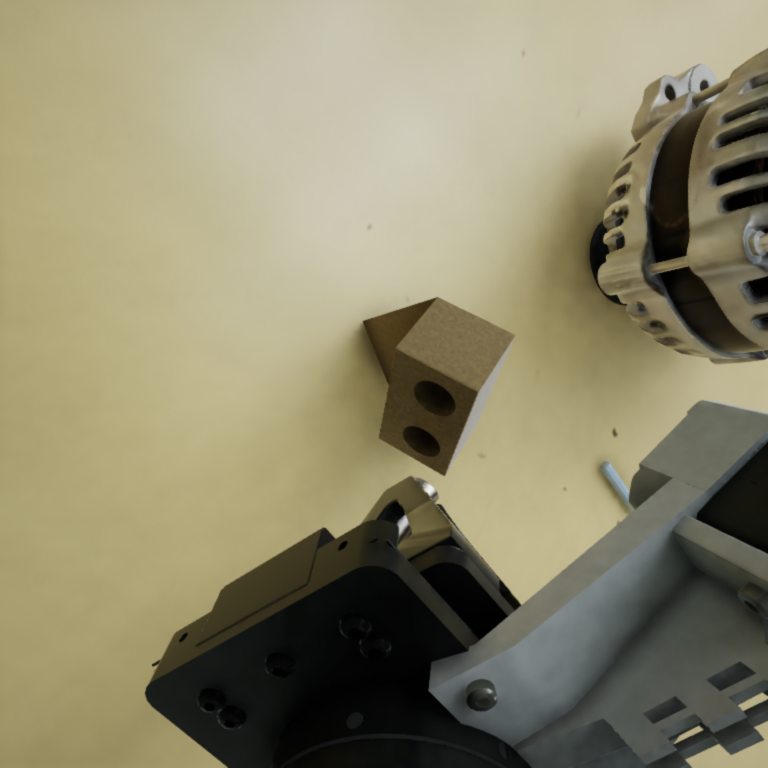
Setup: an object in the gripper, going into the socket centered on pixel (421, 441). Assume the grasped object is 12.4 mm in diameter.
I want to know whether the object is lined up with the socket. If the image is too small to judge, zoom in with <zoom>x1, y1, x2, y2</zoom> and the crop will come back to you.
<zoom>370, 390, 520, 540</zoom>
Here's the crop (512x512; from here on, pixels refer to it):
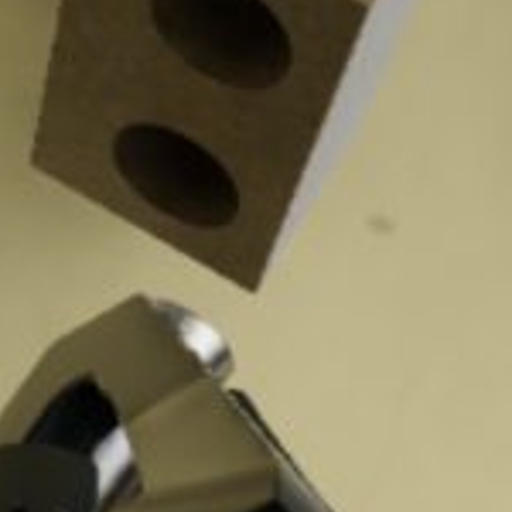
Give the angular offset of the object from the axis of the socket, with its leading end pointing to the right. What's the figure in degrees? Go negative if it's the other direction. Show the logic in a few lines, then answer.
Leading end at [191, 333]
10 mm back along its center line: [139, 402]
If it were straight, that would be at [147, 402]
The difference has a component of 6.8 px to the left
At about 9.28 px/mm, that's 6.8 / 9.28 = 0.7 mm
Its back end leans asin(0.7 / 10) = 4° that way, so its leading end points to the right
Answer: 4
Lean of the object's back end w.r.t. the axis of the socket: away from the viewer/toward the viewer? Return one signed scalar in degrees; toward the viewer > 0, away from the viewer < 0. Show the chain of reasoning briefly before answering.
If it were straight, the object would be seen about 61° from end-on
It's seen about 69° from end-on
Its back end leans 69 - 61 = 8° away from the viewer, so its leading end points toward the viewer
Answer: -8
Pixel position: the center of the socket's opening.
[175, 176]
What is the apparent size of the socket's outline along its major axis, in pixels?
145
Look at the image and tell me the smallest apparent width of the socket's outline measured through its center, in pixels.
77
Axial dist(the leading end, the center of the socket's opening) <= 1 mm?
No
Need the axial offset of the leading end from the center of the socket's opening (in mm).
17.1
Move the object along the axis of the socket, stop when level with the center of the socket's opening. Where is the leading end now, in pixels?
[260, 224]
